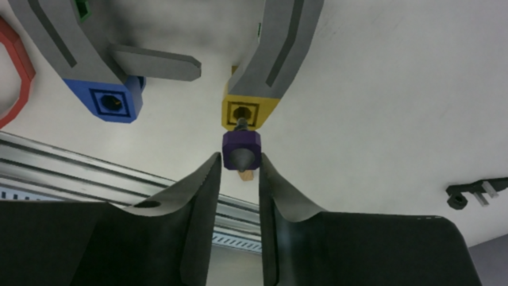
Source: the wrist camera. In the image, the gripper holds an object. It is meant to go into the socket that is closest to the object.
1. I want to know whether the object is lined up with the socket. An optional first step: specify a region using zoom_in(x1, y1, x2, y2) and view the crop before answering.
zoom_in(180, 70, 280, 170)
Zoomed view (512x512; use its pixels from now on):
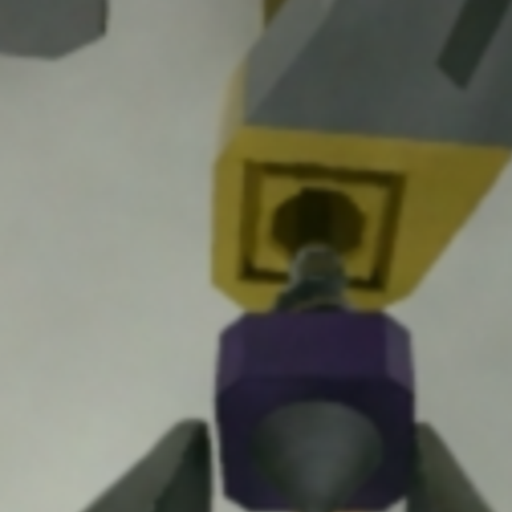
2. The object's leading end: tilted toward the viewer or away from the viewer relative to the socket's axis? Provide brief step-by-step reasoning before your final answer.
Leading end at (316, 257)
30 mm back along its center line: (316, 422)
If it were straight, that would be at (317, 434)
The difference has a component of 11.7 px toward the viewer
At about 6.01 px/mm, that's 11.7 / 6.01 = 1.9 mm
Its tail end leans asin(1.9 / 30) = 4° that way, so its leading end points away from the viewer
=> away
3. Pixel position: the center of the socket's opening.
(318, 230)
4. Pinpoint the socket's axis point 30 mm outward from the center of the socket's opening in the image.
(320, 399)
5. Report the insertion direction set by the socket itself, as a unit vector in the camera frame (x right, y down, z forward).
[-0.04, -0.72, 0.69]
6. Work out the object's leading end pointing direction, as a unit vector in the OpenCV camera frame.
[-0.03, -0.67, 0.74]
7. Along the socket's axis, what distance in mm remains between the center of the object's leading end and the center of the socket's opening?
5.1 mm
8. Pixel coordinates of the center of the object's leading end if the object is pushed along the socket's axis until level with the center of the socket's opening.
(316, 231)
